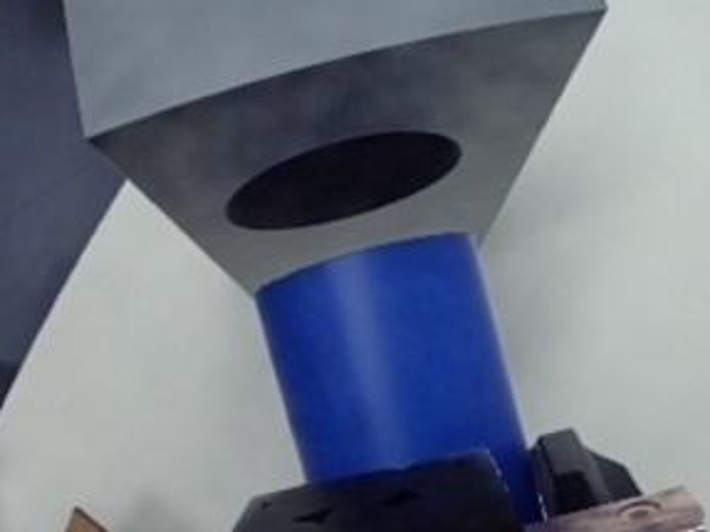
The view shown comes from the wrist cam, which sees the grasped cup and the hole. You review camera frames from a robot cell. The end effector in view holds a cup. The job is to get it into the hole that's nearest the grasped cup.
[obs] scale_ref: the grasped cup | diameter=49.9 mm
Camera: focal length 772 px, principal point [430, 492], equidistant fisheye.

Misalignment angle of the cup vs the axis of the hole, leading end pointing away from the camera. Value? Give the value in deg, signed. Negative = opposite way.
-5
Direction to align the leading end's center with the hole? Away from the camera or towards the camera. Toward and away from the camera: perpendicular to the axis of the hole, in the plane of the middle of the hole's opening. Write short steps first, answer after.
Leading end at [363, 265], hole at [344, 185]
Gap along the axis ≈ 17.9 mm
Pushed straight in, it lands at [342, 192]
Its miss has a component of 6.3 px away from the camera
Scale that way ≈ 1.37 px/mm
Offset = 6.3 / 1.37 = 4.6 mm
Final answer: towards
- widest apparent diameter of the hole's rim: 243 px
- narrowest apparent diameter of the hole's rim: 76 px
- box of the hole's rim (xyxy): [225, 131, 461, 230]
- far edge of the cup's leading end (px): [366, 276]
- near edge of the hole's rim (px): [332, 143]
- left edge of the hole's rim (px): [228, 220]
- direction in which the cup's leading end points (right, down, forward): [-0.25, -0.95, -0.18]
